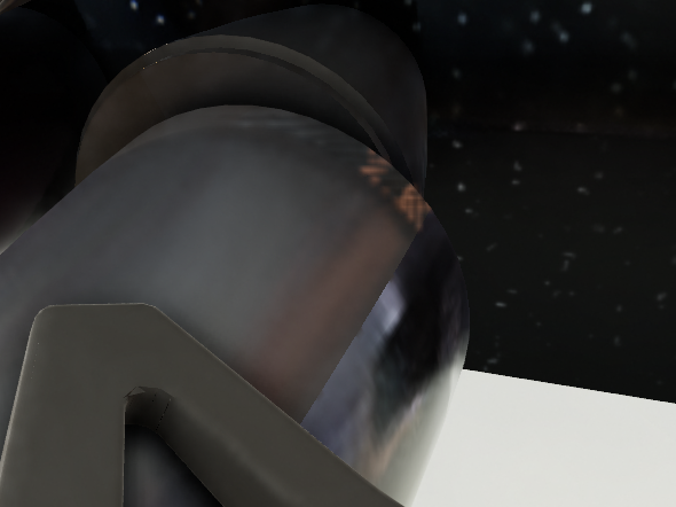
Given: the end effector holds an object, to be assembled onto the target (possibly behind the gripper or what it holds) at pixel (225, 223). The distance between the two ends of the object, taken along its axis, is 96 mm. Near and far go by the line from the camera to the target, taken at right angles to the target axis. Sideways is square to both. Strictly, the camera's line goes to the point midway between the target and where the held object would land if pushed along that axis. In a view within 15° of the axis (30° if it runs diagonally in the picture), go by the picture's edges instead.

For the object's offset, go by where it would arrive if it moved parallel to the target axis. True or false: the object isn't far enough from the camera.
False
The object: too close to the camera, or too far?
Too far
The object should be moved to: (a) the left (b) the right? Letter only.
a
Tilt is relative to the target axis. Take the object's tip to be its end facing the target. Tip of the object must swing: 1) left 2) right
1
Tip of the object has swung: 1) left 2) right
2
